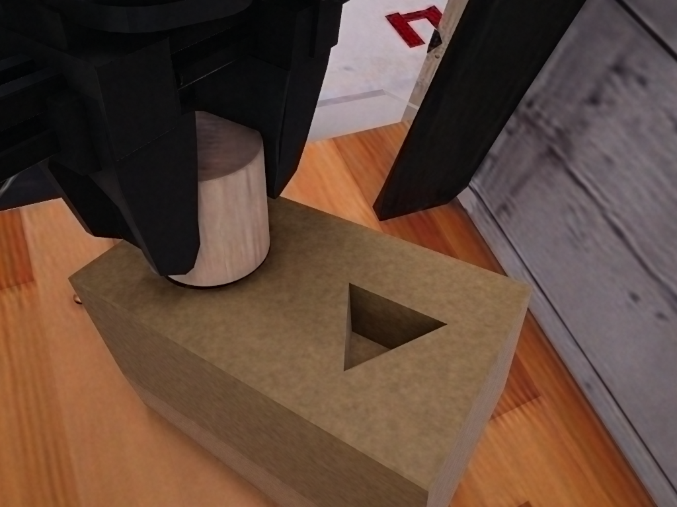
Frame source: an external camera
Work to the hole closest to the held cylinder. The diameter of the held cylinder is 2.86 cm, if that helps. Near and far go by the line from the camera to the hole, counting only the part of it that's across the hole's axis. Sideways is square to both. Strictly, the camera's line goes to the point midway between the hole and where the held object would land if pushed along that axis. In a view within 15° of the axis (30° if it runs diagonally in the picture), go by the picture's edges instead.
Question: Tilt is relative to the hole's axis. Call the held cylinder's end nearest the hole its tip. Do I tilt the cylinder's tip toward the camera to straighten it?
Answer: Yes.

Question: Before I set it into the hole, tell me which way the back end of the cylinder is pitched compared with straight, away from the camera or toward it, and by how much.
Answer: Toward the camera by 4°

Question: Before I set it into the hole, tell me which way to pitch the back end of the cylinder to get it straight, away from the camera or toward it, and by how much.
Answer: Away from the camera by 4°

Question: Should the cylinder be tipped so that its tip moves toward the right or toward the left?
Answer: Its tip should move toward the right.

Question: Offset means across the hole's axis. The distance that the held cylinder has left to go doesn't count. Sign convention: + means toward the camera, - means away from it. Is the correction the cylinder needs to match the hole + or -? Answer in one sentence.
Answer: The correction is -.

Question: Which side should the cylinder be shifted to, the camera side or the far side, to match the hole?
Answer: The far side, 2.9 mm.

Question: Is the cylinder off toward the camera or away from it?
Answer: toward
